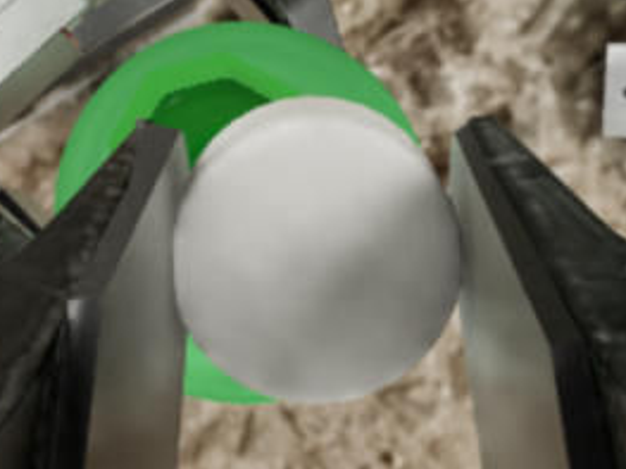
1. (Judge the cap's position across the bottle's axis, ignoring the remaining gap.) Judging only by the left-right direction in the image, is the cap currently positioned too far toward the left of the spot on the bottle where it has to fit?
No

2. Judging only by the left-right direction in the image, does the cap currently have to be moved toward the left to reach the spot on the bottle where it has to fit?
Yes

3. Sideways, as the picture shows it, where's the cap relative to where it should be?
Too far right

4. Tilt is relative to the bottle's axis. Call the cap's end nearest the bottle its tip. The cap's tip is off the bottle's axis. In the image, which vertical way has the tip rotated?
Up

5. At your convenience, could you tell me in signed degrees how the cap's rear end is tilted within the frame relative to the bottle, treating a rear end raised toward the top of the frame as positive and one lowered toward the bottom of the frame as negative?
-16°

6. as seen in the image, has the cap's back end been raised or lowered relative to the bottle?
it's been lowered.

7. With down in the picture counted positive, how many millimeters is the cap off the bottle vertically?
9 mm
